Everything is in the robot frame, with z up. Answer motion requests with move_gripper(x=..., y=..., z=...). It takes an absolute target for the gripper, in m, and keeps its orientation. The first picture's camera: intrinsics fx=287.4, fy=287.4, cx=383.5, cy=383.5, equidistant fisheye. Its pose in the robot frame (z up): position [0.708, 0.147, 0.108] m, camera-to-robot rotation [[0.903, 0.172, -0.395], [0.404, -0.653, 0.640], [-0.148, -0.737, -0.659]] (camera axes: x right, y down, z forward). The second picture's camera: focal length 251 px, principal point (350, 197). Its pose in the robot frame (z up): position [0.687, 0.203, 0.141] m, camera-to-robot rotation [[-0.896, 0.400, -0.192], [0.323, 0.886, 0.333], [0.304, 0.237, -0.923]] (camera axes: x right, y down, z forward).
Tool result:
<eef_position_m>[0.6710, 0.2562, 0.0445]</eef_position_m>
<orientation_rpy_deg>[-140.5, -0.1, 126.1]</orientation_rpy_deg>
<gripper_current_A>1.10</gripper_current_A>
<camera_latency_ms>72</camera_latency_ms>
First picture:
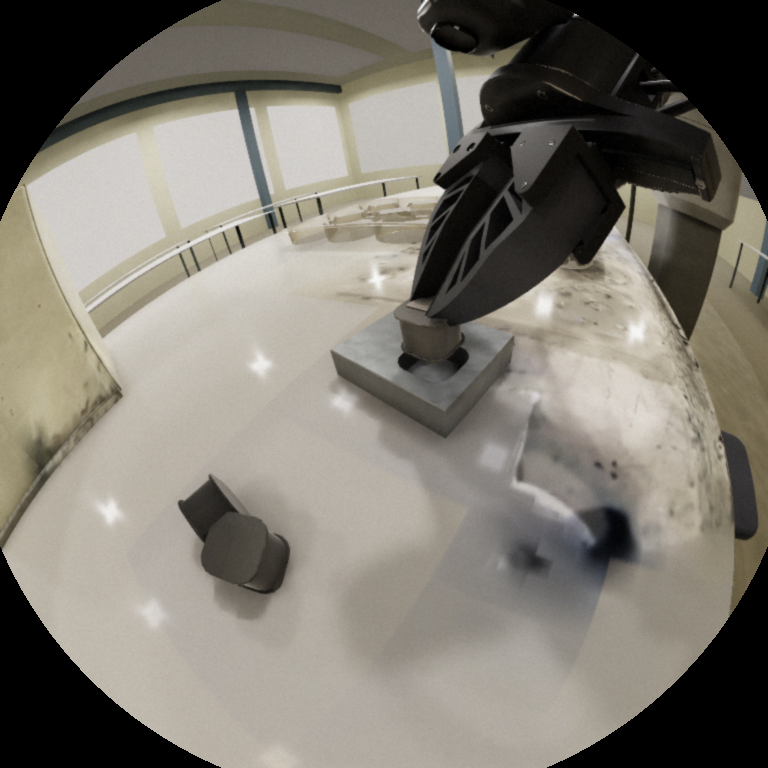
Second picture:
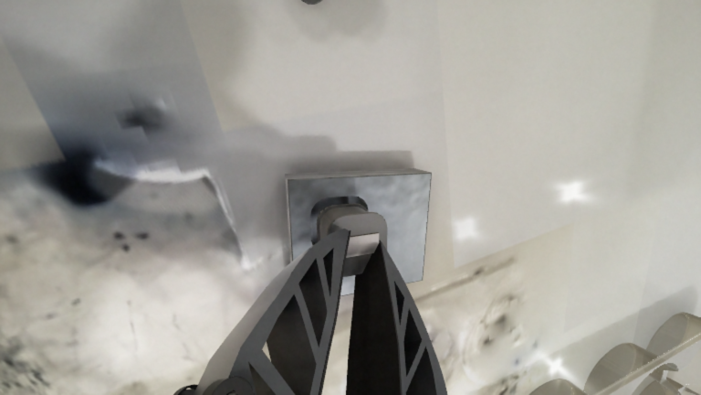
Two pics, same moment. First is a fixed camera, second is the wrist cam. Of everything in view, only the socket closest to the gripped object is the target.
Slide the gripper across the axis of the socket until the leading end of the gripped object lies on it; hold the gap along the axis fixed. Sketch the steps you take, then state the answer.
Now at [0.6710, 0.2562, 0.0445]
Move by [-0.0007, 0.0014, 0.0000]
x: 0.6710 - 0.0007 = 0.6703
y: 0.2562 + 0.0014 = 0.2576
z: 0.0445 + 0.0000 = 0.0445
Final answer: move_gripper(x=0.6703, y=0.2576, z=0.0445)
